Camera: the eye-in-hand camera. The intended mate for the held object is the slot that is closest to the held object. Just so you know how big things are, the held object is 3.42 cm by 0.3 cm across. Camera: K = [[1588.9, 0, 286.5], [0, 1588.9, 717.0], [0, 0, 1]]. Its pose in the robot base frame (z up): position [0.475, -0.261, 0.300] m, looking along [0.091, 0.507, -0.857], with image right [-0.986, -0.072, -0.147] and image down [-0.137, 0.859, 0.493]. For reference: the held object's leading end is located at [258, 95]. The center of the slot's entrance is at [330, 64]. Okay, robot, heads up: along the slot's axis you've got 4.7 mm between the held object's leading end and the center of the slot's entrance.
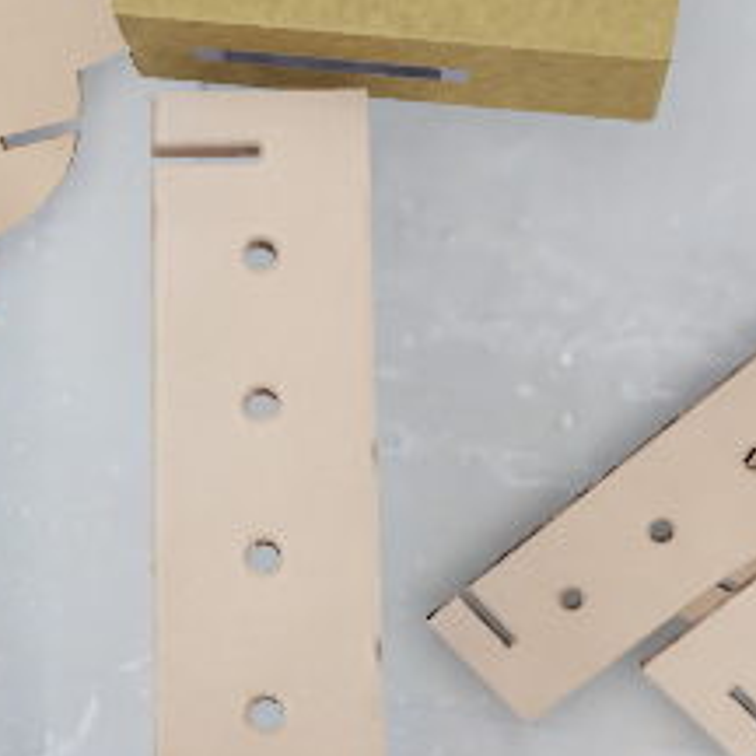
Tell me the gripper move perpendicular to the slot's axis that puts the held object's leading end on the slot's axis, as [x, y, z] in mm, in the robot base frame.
[-11.0, -1.7, 2.6]
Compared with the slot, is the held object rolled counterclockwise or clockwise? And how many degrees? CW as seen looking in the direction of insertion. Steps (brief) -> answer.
Across its leading end, its midline runs from [151, 97] to [366, 94]
Matched to the slot, that would run from [152, 103] to [366, 88]
So it's rolled about 6° clockwise
So: 6° clockwise
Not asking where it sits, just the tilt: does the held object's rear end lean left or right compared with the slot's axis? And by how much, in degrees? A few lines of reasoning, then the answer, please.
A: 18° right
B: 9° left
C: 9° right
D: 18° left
Leading end at [258, 95]
50 mm back along its center line: [263, 397]
If it were straight, that would be at [213, 403]
The difference has a component of 49.3 px right
At about 6.45 px/mm, that's 49.3 / 6.45 = 7.6 mm
Its rear end leans asin(7.6 / 50) = 9° that way, so its leading end points left
So: C
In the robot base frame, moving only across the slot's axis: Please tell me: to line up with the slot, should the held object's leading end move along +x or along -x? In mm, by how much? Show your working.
Move right ≈ 10.4 mm, along [-0.99, 0.08, -0.12]
Move to the far side ≈ -4.7 mm, along [0.14, 0.56, -0.82]
x: 10.4 × -0.99 + -4.7 × 0.14 = -11.0 mm
So: 11.0 mm -x
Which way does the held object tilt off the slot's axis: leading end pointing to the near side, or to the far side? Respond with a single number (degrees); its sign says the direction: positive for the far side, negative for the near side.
+6
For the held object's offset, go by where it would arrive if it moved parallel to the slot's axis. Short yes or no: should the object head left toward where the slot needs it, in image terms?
No
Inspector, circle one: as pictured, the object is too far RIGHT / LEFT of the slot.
Left
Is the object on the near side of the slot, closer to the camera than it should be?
No
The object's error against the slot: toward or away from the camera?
Away
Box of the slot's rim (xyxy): [219, 49, 441, 80]
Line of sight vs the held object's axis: 60°
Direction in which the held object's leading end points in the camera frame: [-0.02, -0.99, 0.15]
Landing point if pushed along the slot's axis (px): [263, 67]
